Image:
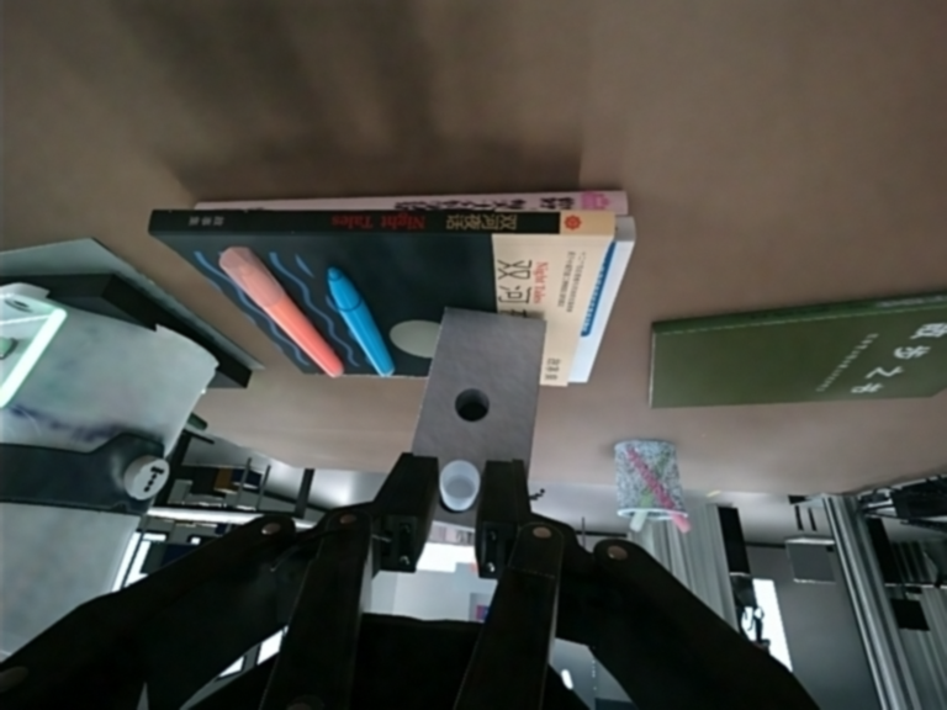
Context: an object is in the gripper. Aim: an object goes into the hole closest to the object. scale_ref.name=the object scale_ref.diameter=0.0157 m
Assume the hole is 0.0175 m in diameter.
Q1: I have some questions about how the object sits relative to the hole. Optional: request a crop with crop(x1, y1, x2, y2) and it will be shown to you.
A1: crop(380, 450, 510, 580)
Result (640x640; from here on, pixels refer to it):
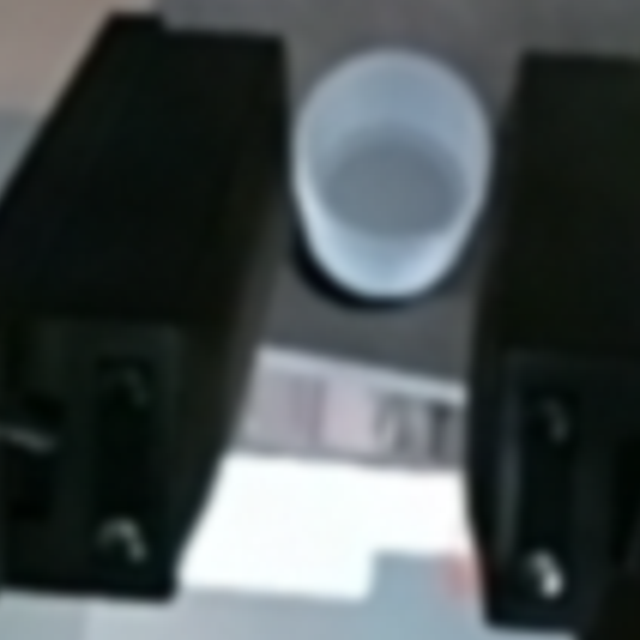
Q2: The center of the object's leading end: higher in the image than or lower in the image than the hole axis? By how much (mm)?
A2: 0.0 mm
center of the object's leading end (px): [388, 208]
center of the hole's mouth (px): [369, 210]
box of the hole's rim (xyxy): [276, 115, 463, 310]
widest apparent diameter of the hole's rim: 196 px
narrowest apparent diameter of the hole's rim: 185 px
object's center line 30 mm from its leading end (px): [392, 151]
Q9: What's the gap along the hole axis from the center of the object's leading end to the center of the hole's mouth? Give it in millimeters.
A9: Can't tell exactly when looking along the axis: about 0 to 7 mm. A side view would settle it.
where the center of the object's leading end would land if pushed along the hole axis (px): [389, 210]
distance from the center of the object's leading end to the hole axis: 1.8 mm
